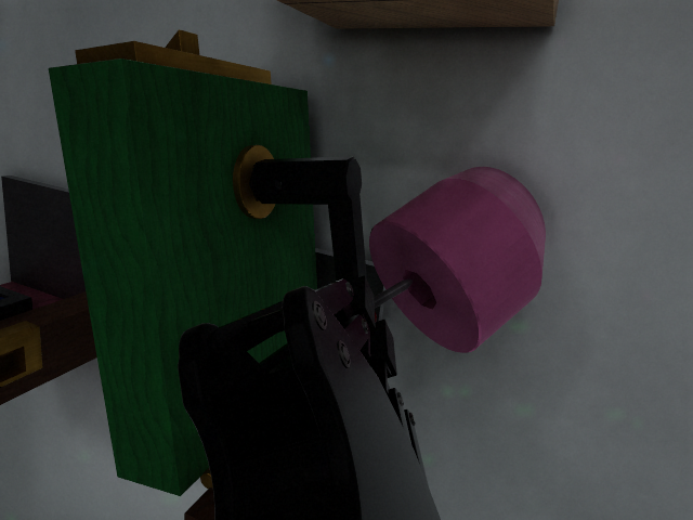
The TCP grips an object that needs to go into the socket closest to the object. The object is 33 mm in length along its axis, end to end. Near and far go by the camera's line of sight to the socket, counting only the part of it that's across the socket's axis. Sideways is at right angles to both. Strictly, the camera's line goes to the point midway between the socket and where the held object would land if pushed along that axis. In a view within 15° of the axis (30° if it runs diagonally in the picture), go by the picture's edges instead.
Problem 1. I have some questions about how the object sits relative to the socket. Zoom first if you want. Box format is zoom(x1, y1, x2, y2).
zoom(330, 210, 470, 350)
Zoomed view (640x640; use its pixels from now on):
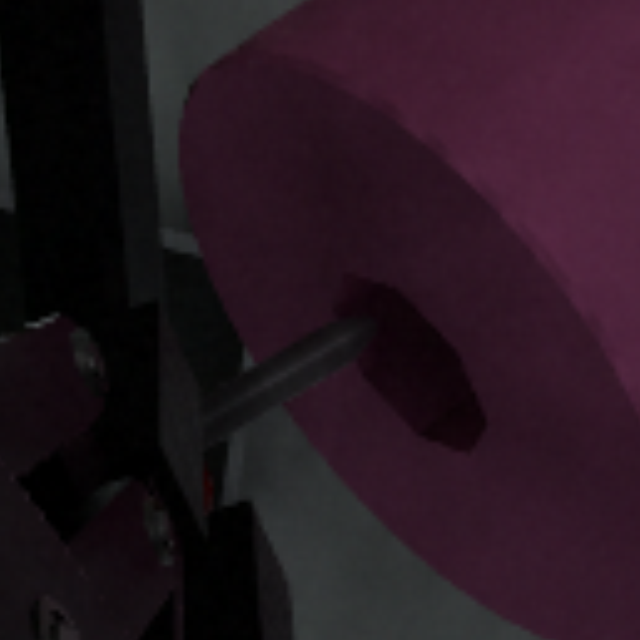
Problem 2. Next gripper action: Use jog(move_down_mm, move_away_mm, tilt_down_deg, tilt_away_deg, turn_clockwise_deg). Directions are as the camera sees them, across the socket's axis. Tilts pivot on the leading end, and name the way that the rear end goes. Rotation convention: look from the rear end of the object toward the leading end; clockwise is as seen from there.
jog(3.9, 7.6, 6, -8, 0)
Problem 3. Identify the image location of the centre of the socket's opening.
(407,363)
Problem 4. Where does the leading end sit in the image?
(374,321)
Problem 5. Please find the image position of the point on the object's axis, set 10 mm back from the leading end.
(259,390)
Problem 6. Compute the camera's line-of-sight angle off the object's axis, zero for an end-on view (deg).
74
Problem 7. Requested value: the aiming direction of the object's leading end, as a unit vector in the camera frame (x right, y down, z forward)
[0.85, -0.49, 0.19]
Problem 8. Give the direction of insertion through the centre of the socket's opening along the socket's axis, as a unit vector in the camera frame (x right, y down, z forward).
[0.78, -0.54, 0.33]
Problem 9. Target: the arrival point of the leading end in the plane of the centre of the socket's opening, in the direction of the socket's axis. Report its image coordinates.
(408,296)
